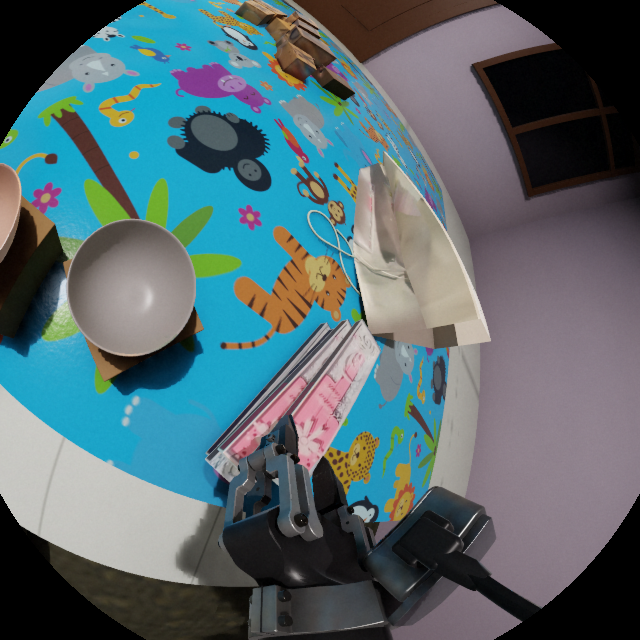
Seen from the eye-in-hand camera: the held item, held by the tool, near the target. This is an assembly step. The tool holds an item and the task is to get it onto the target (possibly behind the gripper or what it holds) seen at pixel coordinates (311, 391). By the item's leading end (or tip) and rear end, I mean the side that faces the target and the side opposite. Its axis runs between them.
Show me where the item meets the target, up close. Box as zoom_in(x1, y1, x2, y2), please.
zoom_in(170, 290, 460, 580)
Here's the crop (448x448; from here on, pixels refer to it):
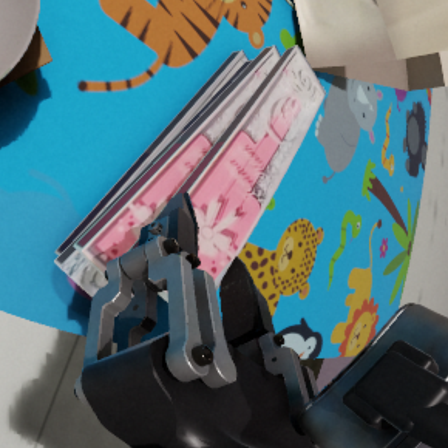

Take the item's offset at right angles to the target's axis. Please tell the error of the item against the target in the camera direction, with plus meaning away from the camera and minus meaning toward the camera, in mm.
+10 mm

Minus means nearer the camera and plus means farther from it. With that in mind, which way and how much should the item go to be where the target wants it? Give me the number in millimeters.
-10 mm

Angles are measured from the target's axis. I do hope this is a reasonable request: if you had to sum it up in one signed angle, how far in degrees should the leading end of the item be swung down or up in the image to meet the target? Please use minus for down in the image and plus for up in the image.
+10°

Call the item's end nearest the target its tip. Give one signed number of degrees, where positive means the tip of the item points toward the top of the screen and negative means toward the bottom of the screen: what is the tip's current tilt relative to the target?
-10

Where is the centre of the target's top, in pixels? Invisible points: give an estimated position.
[218, 157]

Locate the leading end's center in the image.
[246, 157]

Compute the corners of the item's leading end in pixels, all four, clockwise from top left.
[285, 49], [314, 96], [182, 316], [120, 258]

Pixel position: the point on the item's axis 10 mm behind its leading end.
[258, 155]

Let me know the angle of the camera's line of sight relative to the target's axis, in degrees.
44 degrees

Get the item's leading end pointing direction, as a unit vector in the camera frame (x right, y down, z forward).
[-0.70, 0.33, 0.63]

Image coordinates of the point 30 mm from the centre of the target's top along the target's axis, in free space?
[253, 159]

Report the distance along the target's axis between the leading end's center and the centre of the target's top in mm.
15 mm

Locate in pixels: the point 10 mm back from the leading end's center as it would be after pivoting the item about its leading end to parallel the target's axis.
[258, 158]

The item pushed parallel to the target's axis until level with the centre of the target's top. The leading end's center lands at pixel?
[229, 156]
